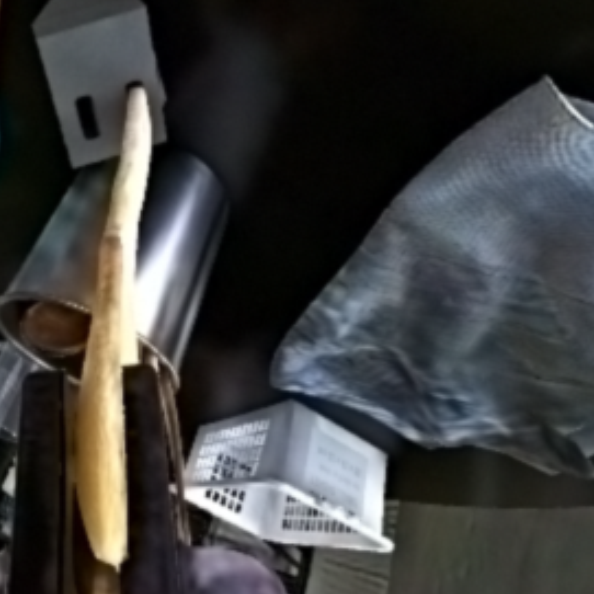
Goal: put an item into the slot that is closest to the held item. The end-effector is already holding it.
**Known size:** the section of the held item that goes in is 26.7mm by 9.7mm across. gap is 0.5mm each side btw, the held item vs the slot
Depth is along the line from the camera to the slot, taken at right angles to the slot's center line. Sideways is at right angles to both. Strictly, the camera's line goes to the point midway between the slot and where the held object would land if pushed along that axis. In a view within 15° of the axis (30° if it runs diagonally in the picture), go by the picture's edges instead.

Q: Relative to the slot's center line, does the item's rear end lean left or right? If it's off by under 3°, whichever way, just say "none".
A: left

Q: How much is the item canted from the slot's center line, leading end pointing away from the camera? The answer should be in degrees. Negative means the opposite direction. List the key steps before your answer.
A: Leading end at (140, 109)
50 mm back along its center line: (137, 133)
If it were straight, that would be at (161, 144)
The difference has a component of 21.1 px towards the camera
At about 1.75 px/mm, that's 21.1 / 1.75 = 12.1 mm
Its rear end leans asin(12.1 / 50) = 14° that way, so its leading end points away from the camera
Answer: 14

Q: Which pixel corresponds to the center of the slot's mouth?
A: (137, 103)

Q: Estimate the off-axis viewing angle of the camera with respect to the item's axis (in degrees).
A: 13

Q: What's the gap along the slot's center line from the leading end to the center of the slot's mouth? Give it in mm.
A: Unclear from this far: probably 0 to 19 mm. A closer look would help.
